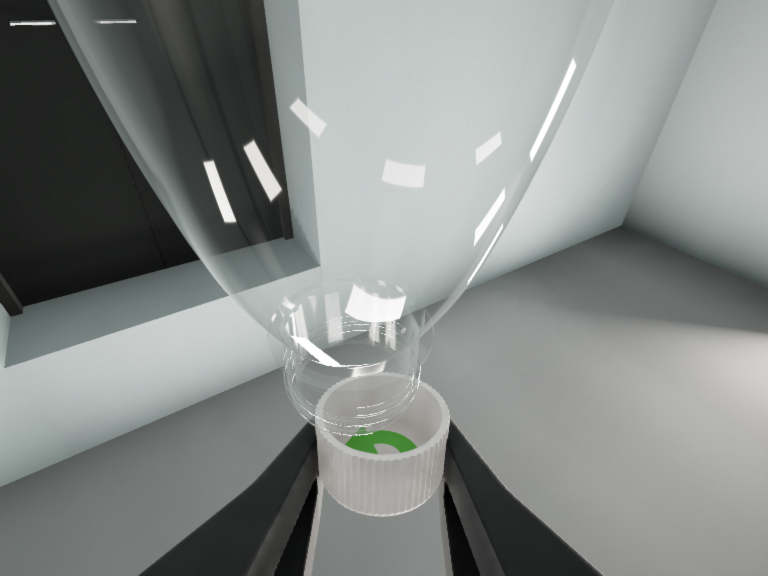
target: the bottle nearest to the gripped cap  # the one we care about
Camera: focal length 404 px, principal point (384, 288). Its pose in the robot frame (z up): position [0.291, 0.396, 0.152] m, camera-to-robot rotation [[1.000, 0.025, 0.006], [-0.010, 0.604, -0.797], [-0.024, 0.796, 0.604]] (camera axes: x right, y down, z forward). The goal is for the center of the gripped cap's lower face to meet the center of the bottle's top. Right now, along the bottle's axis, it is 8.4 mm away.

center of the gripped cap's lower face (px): (382, 409)
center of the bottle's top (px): (353, 382)
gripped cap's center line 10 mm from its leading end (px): (381, 442)
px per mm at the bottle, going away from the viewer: 3.5
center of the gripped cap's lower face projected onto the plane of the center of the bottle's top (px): (383, 386)
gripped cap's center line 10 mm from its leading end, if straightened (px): (381, 434)
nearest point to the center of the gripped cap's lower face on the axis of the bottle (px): (354, 405)
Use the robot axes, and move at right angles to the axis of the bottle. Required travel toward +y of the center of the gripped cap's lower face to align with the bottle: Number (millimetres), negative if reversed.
-0.8
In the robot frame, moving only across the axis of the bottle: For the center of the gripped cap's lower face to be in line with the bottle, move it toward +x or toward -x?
-x
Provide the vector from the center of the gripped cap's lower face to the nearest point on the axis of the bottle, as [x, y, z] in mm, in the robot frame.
[-6.7, -0.8, 0.0]
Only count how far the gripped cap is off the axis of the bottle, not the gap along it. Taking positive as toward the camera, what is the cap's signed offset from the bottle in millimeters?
+1.1 mm
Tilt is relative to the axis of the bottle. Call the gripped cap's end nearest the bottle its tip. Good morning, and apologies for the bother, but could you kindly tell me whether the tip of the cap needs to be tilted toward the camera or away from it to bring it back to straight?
Toward
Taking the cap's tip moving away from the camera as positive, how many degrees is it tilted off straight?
15°
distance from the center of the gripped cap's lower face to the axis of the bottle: 6.7 mm
